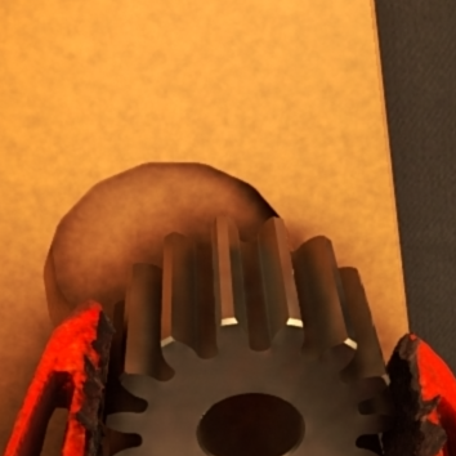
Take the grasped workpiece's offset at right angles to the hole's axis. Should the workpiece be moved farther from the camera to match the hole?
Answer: No
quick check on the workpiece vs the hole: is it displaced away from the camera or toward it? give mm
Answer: away from the camera, 5 mm
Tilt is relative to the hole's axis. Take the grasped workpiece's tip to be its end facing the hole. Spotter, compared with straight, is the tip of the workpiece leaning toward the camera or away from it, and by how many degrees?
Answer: Toward the camera, 14°
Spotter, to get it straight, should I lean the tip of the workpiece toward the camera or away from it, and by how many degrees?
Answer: Away from the camera, 14°
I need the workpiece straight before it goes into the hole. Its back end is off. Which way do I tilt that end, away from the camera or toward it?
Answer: Toward the camera.
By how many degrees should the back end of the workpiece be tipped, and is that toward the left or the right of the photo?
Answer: 5°, toward the right.
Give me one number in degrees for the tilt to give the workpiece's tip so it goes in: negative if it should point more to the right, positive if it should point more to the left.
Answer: +5°
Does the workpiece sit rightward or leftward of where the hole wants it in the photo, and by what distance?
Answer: Rightward, 11 mm
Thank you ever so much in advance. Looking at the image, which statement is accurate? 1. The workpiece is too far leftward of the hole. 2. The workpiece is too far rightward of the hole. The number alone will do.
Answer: 2
